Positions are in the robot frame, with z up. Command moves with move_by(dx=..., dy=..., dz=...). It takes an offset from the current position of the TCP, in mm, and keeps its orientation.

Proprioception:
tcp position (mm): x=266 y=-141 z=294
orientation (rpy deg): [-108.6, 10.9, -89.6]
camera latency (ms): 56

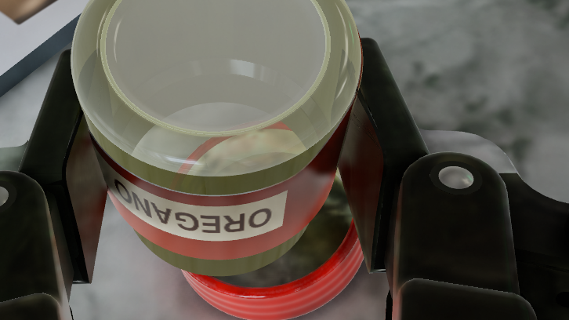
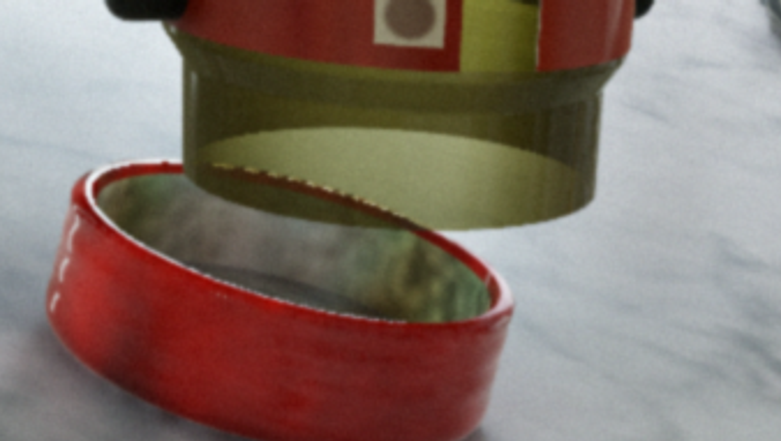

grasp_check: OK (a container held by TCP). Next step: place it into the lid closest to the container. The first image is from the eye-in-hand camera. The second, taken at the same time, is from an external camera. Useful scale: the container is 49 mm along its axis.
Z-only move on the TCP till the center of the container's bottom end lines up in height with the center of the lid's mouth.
move_by(dx=0, dy=0, dz=-8)
